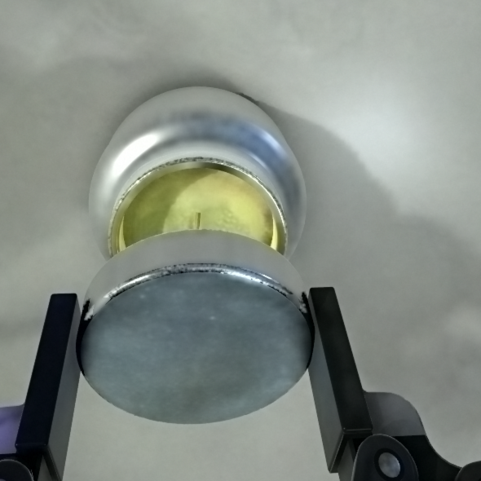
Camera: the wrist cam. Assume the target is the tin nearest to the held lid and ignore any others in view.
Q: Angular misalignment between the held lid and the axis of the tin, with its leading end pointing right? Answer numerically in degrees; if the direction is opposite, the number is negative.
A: -1
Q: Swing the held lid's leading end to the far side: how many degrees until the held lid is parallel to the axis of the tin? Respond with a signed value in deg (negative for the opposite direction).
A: 14
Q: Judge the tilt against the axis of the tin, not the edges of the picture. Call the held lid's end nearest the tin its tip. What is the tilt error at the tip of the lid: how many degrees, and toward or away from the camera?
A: 14° toward the camera
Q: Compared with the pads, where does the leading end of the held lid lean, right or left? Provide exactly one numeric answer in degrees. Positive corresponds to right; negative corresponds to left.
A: 0
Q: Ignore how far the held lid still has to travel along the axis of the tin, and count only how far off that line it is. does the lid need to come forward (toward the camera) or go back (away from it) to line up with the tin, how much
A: forward, 9 mm
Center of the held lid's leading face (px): x=196, y=313
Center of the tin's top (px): x=198, y=243
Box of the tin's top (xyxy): [107, 158, 289, 321]
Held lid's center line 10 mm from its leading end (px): x=197, y=344
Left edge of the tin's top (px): x=106, y=244
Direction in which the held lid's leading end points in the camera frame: [-0.06, -0.47, 0.88]
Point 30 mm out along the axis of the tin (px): x=198, y=298
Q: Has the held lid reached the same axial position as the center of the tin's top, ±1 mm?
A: No
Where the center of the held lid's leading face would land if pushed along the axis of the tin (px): x=196, y=268
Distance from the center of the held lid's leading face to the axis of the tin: 0.9 cm
